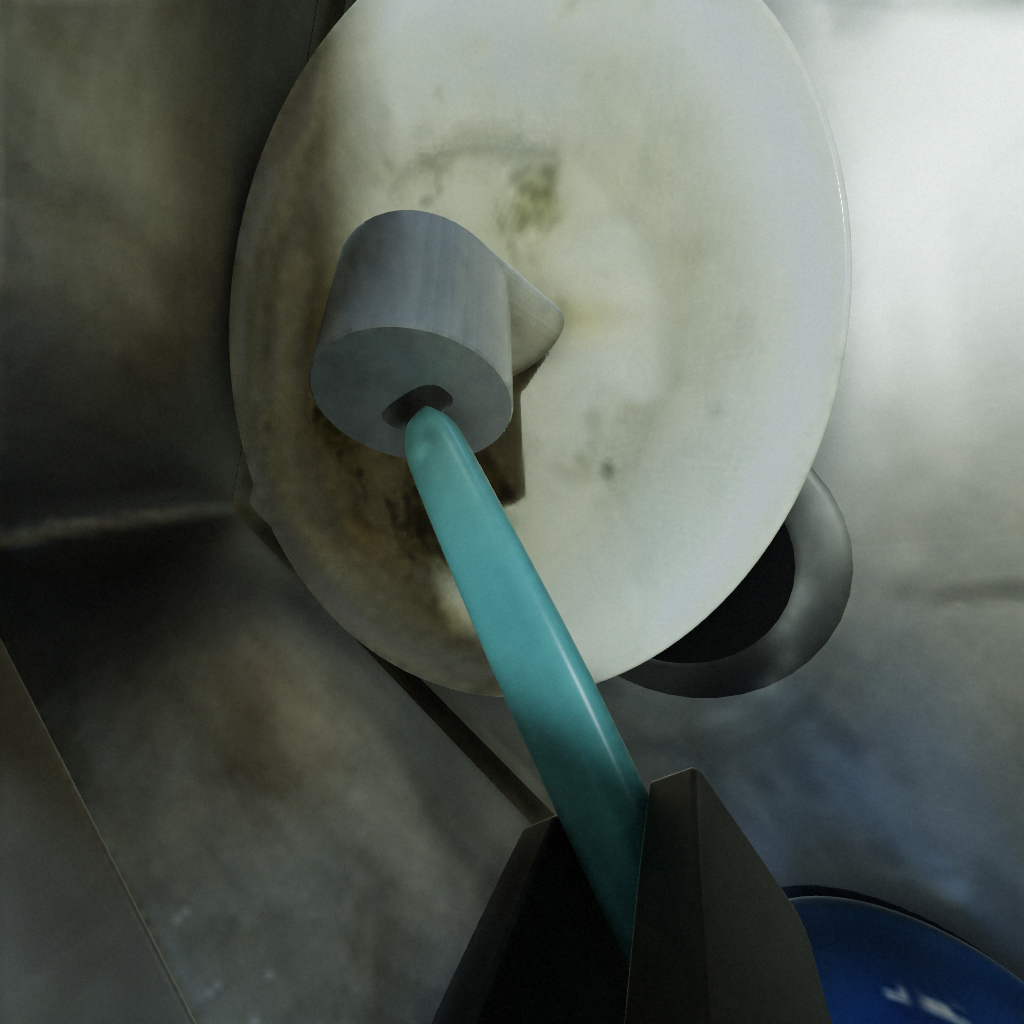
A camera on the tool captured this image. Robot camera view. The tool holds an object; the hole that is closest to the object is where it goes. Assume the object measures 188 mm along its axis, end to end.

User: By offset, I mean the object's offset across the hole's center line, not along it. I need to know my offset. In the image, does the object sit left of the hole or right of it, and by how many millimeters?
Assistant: Right of it, 0.7 mm
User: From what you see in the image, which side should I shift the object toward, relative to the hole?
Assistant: The left
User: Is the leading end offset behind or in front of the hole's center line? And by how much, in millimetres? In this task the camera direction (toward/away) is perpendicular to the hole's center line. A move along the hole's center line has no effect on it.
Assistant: 0.5 mm in front
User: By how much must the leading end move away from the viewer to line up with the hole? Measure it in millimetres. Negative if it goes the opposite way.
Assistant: 0.5
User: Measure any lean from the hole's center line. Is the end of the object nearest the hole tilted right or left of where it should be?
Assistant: left
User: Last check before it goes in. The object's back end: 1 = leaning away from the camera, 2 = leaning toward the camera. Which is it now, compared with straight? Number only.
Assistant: 2
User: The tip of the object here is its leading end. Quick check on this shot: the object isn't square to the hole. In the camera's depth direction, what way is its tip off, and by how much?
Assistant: Away from the camera, 9°
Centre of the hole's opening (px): (416, 409)
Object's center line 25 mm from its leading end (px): (458, 501)
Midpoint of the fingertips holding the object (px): (642, 862)
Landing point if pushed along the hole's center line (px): (419, 408)
